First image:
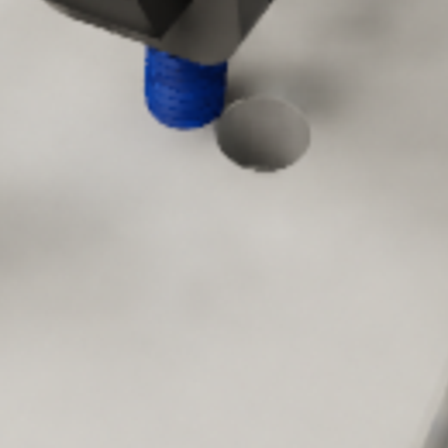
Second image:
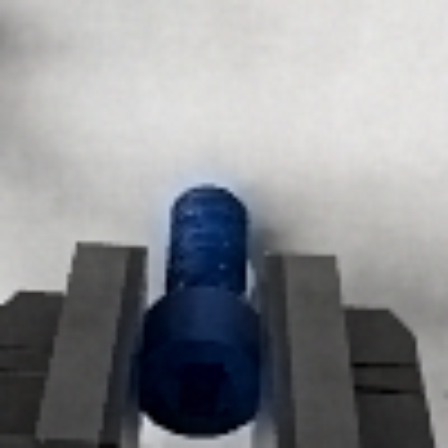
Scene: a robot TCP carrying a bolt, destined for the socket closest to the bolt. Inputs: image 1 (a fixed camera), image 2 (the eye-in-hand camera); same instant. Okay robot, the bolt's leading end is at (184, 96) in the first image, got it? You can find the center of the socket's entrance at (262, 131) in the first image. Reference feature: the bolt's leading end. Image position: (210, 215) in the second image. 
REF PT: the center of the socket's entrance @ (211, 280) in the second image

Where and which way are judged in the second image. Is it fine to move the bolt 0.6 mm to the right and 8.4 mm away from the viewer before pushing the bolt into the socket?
Not yet. Swing the bolt's tail end 6° toward the viewer, pivoting on its leading end. Then make that move, and guide it straight in.
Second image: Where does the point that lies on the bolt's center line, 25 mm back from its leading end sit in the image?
(200, 368)
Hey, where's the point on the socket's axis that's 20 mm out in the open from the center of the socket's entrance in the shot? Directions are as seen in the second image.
(204, 385)
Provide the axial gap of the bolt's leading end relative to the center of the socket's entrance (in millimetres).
0.7 mm
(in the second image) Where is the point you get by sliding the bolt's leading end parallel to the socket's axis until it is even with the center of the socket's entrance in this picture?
(210, 211)
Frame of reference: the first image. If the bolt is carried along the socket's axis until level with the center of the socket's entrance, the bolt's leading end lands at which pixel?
(184, 102)
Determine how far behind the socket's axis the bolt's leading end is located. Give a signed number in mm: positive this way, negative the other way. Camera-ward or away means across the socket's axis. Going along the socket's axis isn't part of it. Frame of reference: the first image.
+3.9
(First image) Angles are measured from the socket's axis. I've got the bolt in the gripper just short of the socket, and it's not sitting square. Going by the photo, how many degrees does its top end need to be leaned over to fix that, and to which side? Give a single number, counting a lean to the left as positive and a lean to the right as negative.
5°
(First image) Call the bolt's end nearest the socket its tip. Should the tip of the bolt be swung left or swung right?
It should be swung right.
